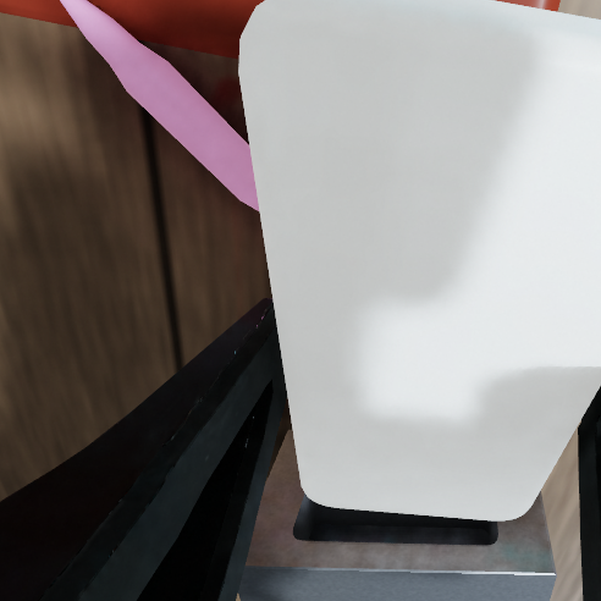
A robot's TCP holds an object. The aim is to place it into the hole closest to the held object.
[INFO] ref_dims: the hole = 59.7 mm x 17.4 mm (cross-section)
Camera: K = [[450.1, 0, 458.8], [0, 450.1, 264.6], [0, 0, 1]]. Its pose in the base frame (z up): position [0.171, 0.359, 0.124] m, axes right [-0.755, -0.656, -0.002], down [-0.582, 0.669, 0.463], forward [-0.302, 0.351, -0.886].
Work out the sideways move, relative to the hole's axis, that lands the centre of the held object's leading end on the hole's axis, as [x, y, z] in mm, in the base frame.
[4.7, 3.6, -4.0]
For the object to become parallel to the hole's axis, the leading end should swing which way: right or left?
Right
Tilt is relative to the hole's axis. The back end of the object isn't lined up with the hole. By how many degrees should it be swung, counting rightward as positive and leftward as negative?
-4.3°
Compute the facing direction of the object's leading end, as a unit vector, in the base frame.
[-0.52, 0.83, -0.22]
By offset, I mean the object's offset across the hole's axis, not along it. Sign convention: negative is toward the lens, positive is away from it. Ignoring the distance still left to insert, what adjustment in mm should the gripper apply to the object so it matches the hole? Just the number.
4.6
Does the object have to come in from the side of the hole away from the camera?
No
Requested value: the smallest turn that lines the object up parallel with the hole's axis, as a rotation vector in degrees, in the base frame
[10, 8, 6]
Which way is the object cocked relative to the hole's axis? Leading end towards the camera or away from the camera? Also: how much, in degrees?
Away, 12.9°
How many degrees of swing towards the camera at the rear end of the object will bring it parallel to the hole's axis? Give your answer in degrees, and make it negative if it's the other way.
-12.9
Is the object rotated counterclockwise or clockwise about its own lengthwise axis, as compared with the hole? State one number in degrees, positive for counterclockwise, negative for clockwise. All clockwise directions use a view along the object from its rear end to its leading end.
-0.3
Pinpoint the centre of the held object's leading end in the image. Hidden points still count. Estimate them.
(418, 486)
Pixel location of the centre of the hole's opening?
(398, 514)
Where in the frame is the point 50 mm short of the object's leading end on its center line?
(441, 379)
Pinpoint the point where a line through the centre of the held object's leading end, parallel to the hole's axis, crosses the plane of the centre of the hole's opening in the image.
(417, 527)
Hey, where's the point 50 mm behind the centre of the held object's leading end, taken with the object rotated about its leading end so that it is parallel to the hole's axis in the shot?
(421, 340)
